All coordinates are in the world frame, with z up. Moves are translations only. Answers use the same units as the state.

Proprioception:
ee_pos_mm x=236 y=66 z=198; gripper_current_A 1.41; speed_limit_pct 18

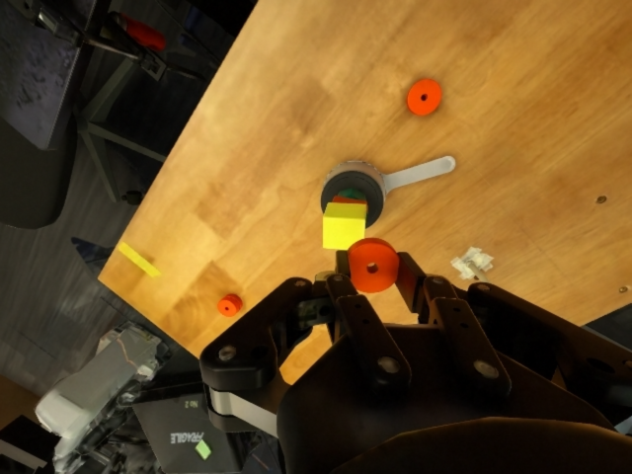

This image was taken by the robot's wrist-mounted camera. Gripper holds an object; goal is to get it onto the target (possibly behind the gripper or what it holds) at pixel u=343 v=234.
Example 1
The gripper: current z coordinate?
198 mm
